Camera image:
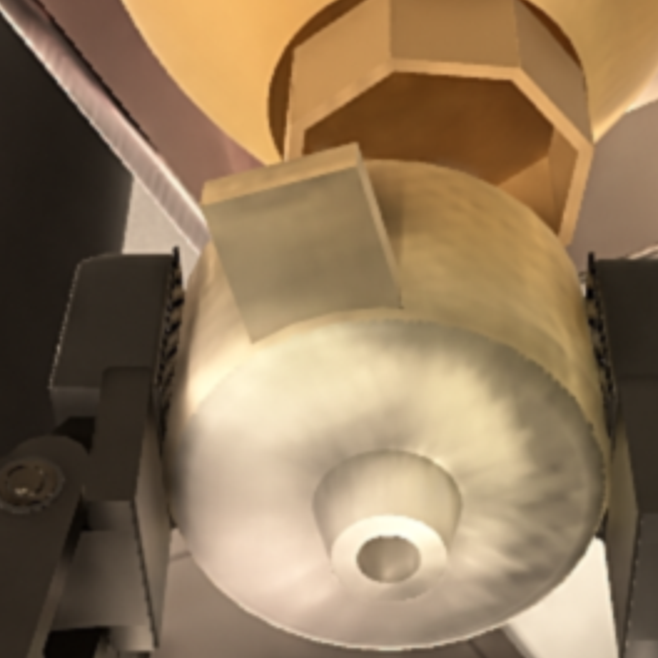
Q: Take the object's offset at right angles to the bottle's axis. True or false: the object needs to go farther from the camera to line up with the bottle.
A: False
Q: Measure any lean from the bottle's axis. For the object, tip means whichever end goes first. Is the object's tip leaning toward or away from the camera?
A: It's leaning away from the camera.
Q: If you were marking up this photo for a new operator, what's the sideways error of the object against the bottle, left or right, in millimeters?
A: Left, 5.4 mm
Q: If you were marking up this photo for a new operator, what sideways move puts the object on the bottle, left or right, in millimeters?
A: Right, 5.4 mm
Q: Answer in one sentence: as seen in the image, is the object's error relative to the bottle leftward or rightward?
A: Its error is leftward.
